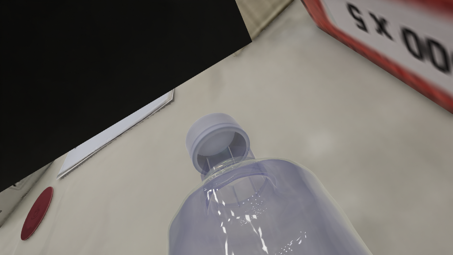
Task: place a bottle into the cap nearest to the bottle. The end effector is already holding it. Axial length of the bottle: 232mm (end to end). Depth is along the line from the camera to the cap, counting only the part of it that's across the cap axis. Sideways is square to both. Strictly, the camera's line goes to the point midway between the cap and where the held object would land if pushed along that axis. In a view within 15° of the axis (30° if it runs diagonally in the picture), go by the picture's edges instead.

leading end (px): (230, 167)
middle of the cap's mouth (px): (222, 152)
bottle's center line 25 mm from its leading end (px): (247, 218)
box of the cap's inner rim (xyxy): [197, 130, 246, 173]
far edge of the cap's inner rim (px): (231, 168)
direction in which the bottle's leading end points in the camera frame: [-0.24, -0.58, 0.78]
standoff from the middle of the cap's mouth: 17.5 mm
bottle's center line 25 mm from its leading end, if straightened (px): (257, 213)
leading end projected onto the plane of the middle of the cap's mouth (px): (215, 144)
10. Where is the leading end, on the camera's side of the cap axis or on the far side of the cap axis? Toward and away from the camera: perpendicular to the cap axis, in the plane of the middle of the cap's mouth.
camera's side
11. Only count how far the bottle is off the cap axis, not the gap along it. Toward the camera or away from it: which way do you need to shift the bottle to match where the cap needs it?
Away
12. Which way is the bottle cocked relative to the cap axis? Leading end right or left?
right
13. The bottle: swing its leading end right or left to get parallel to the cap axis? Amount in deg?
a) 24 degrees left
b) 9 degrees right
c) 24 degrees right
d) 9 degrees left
d
